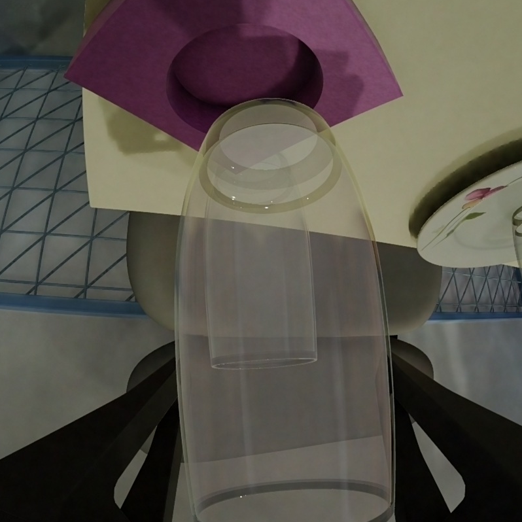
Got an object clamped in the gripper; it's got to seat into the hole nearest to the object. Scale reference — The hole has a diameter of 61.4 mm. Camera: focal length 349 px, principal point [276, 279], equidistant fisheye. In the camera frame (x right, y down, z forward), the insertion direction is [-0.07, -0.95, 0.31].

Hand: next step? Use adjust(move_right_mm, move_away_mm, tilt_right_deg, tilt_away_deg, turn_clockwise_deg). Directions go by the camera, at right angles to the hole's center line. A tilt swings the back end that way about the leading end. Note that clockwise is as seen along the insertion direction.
adjust(-8.2, -18.5, 1, 2, 0)
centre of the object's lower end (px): [268, 140]
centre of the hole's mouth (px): [244, 89]
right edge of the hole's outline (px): [323, 86]
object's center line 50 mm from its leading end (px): [276, 250]
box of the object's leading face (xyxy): [208, 95, 327, 175]
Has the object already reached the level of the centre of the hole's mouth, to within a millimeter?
no
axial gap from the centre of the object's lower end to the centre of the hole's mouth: 12 mm
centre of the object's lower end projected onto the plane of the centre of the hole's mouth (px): [266, 119]
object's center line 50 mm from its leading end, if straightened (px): [277, 251]
